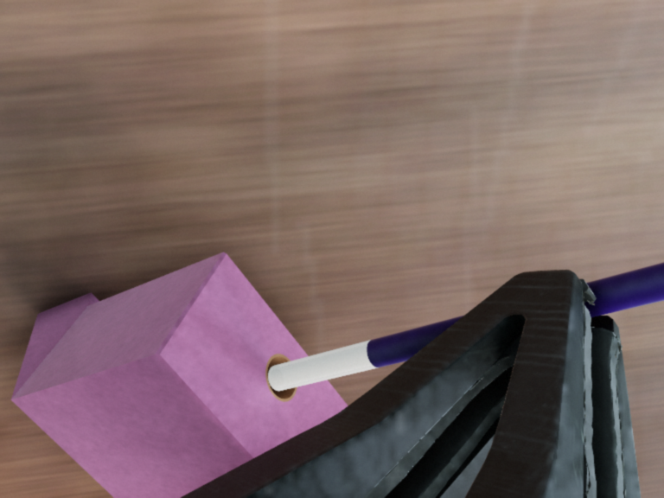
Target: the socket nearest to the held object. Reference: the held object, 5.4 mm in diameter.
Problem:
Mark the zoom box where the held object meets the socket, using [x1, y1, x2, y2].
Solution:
[200, 300, 370, 470]
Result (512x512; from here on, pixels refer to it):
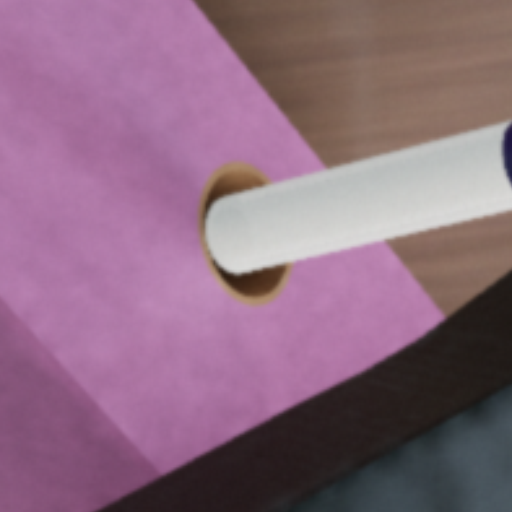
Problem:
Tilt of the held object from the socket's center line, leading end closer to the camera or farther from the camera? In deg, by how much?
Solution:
Farther, 3°
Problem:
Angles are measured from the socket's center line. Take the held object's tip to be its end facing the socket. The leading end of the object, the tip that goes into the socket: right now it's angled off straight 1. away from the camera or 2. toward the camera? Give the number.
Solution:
1
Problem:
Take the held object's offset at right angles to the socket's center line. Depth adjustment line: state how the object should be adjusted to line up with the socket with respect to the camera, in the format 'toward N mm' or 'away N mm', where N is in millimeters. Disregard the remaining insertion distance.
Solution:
away 2.6 mm
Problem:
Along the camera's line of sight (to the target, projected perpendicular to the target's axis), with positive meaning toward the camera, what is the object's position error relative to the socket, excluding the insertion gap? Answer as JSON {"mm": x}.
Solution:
{"mm": 2.6}
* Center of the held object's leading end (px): (232, 234)
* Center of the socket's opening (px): (247, 233)
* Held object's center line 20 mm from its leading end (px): (455, 179)
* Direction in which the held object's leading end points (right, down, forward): [-0.76, 0.28, 0.59]
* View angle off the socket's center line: 50°
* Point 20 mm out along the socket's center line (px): (475, 175)
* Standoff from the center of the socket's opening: 0.9 mm
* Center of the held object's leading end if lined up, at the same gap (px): (256, 230)
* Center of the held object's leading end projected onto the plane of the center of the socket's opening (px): (223, 237)
